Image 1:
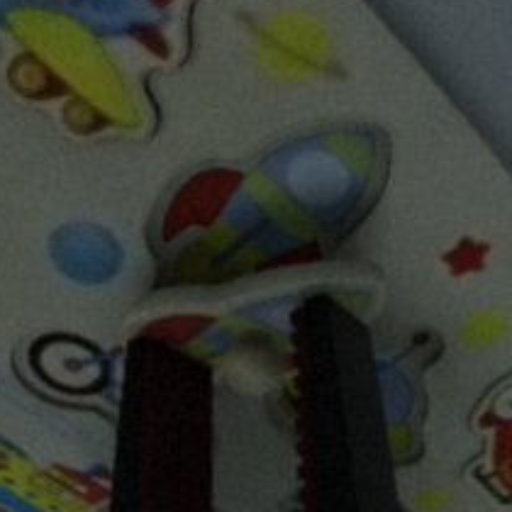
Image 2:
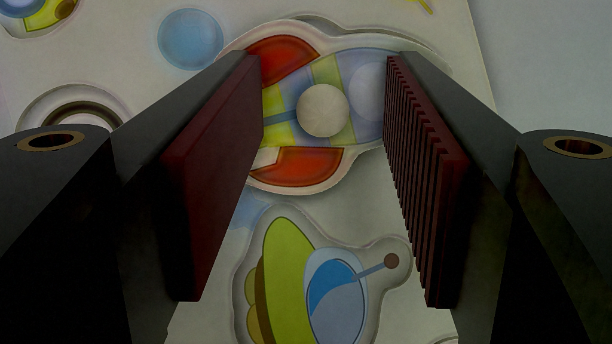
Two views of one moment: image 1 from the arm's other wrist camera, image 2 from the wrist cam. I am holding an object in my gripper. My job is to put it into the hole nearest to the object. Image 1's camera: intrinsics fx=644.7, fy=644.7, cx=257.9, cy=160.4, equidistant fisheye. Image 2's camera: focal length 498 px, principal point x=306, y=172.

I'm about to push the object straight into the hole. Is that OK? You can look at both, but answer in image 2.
Not yet. Tilt the object's back end 11 degrees right and 22 degrees up in the image, pivoting on its leading end. Move the object 9.1 mm right and 8.5 mm up in the image. Then push it straight in.
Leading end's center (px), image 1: x=244, y=323
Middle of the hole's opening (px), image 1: x=263, y=229
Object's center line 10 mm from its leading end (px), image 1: x=243, y=366
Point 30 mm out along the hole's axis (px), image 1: x=262, y=311
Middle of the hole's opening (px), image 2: x=330, y=88
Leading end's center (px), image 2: x=312, y=105
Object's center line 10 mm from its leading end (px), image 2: x=310, y=114
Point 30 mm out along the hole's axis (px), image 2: x=354, y=66
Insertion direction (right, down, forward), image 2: [-0.15, 0.03, 0.99]
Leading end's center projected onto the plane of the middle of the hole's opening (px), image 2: x=301, y=115
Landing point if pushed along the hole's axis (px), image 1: x=247, y=270
